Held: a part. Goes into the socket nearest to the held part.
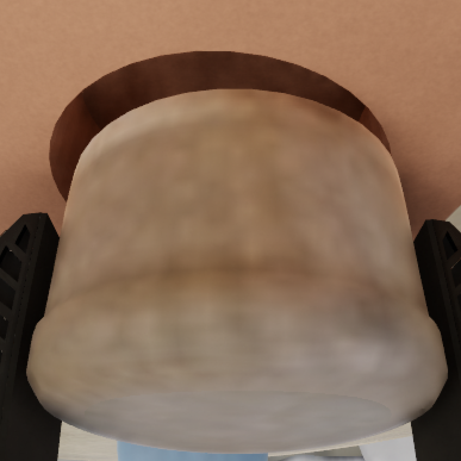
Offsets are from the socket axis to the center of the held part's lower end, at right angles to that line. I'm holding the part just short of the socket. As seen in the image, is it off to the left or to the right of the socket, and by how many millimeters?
To the right, 3 mm
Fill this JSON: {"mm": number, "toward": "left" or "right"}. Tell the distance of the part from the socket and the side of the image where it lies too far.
{"mm": 3, "toward": "right"}
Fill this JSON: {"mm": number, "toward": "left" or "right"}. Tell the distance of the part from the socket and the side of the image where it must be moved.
{"mm": 3, "toward": "left"}
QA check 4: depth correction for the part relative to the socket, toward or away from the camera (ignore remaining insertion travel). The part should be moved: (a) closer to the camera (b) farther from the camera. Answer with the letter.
a
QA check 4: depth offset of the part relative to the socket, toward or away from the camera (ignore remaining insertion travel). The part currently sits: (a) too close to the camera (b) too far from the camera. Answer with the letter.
b
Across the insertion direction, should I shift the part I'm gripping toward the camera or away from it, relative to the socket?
I should shift it toward the camera.
